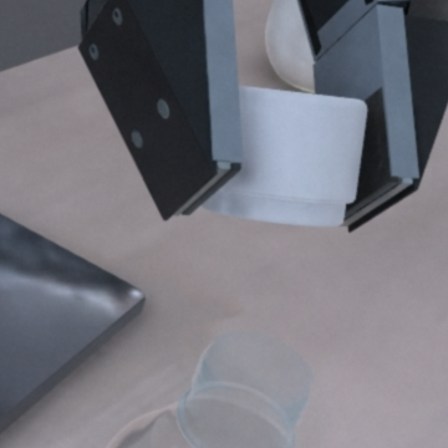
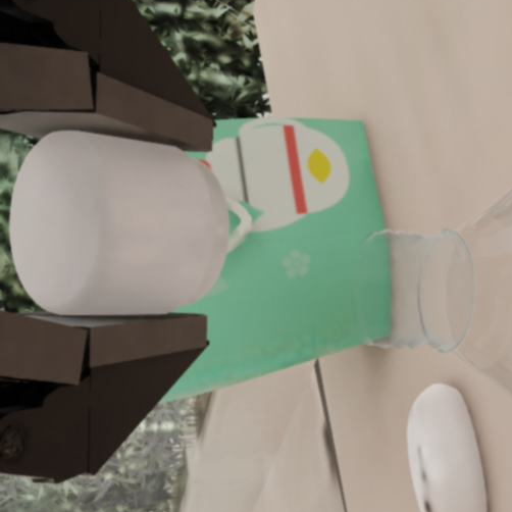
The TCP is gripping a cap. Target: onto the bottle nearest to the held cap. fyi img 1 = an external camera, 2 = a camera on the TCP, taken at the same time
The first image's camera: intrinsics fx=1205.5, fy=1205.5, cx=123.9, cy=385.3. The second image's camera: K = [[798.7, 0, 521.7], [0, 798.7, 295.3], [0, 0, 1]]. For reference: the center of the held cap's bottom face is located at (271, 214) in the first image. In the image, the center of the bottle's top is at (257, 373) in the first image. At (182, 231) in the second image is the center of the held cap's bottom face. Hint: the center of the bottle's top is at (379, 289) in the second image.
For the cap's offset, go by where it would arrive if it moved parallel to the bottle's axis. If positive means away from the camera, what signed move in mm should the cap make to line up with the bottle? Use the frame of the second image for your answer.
+1.9 mm
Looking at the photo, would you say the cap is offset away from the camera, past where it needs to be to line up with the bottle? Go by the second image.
No
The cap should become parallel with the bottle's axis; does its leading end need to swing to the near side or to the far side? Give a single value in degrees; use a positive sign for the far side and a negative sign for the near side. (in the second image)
-27
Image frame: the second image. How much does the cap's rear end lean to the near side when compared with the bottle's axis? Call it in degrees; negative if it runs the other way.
27
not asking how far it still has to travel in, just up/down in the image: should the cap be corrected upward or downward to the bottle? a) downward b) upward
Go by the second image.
a
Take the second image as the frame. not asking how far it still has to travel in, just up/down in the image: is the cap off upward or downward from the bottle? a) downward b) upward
b
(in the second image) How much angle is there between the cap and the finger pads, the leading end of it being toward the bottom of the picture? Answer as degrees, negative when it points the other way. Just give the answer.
0
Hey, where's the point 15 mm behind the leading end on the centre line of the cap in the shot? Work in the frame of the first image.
(281, 140)
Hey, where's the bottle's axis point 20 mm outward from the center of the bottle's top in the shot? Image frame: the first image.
(285, 305)
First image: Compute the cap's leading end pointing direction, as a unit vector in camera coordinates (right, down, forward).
[-0.11, 0.96, 0.25]
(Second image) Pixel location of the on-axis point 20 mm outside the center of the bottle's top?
(289, 286)
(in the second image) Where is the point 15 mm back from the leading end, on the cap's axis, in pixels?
(107, 225)
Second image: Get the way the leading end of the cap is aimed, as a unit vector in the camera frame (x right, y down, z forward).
[0.54, 0.00, 0.84]
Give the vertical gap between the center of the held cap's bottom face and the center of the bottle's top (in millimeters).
41.5
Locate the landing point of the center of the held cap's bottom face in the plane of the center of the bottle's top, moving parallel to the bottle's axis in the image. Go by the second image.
(383, 242)
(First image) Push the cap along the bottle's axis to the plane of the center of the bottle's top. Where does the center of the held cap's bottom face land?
(213, 366)
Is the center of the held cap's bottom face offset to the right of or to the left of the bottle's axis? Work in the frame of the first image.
Left
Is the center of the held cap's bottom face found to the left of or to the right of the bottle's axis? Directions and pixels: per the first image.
Left
